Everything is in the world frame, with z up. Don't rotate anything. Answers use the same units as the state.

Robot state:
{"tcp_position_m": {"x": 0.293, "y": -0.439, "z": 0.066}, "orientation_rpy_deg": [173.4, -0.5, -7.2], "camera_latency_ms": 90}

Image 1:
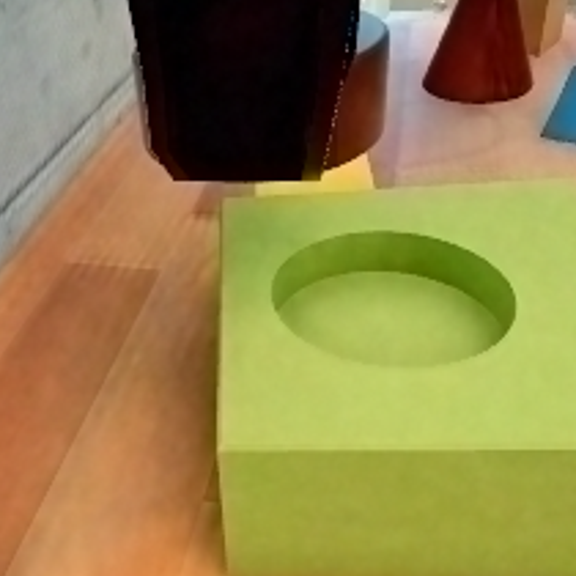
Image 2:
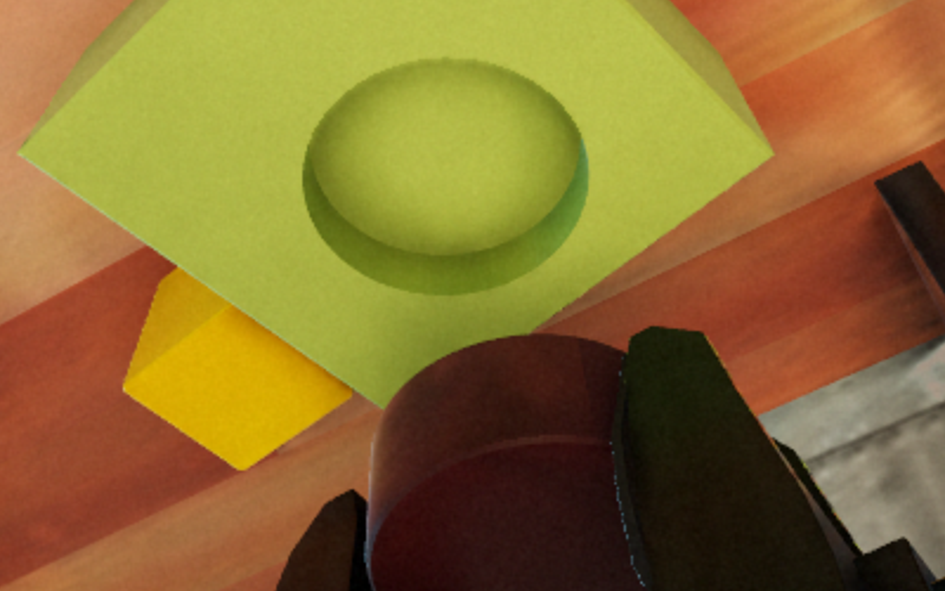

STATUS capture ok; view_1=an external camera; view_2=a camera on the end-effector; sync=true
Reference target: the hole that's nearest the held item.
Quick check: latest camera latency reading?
90 ms

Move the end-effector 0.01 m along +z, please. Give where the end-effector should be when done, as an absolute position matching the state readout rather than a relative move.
{"x": 0.293, "y": -0.439, "z": 0.076}
